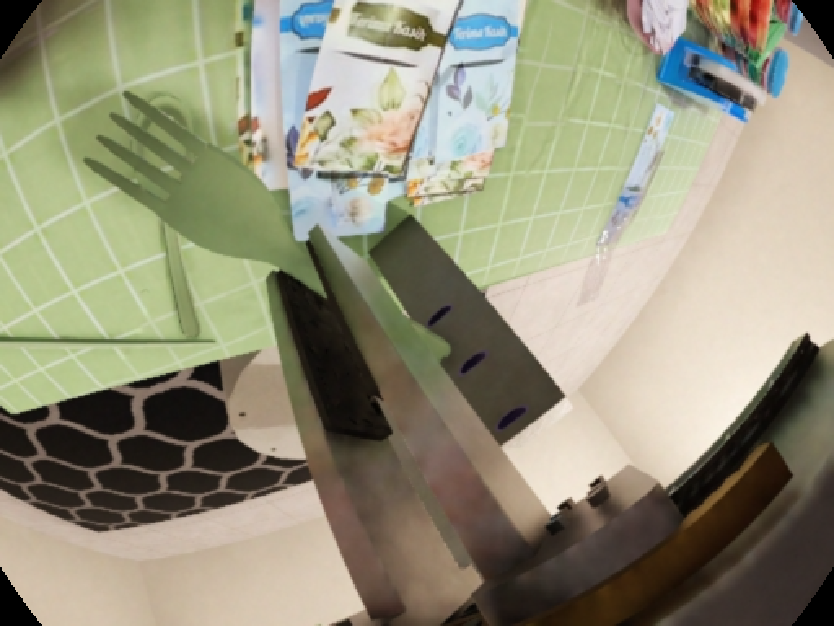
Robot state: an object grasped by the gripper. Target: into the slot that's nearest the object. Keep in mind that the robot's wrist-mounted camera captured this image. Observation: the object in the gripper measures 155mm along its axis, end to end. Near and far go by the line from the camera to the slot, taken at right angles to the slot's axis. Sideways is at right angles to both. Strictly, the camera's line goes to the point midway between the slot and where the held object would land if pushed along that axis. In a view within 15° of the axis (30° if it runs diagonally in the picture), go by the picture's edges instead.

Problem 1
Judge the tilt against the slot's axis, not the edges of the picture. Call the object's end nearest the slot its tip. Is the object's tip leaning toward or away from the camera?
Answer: It's leaning toward the camera.

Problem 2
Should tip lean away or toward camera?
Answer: away

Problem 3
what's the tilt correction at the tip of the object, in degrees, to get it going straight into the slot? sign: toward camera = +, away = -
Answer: -3°

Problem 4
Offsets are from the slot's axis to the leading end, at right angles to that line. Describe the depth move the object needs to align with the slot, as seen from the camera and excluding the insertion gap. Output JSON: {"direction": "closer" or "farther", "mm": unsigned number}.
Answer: {"direction": "closer", "mm": 7}

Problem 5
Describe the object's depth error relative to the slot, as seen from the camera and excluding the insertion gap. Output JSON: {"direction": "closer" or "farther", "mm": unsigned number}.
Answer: {"direction": "farther", "mm": 7}

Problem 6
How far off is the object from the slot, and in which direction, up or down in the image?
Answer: 5 mm down

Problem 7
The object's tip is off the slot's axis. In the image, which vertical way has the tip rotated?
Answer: Down

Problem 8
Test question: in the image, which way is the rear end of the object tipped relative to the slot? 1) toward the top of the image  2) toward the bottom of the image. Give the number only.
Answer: 1
